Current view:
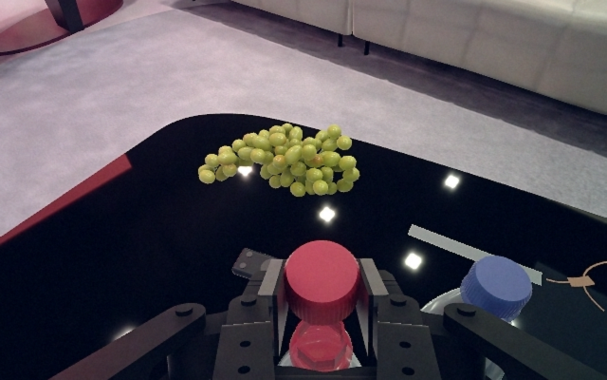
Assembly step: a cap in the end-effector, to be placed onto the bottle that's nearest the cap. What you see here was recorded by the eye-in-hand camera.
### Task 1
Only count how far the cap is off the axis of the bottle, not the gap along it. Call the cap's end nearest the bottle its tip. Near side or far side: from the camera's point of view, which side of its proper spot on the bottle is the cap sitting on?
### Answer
Far side
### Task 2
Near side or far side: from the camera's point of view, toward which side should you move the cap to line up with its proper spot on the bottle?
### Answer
Near side
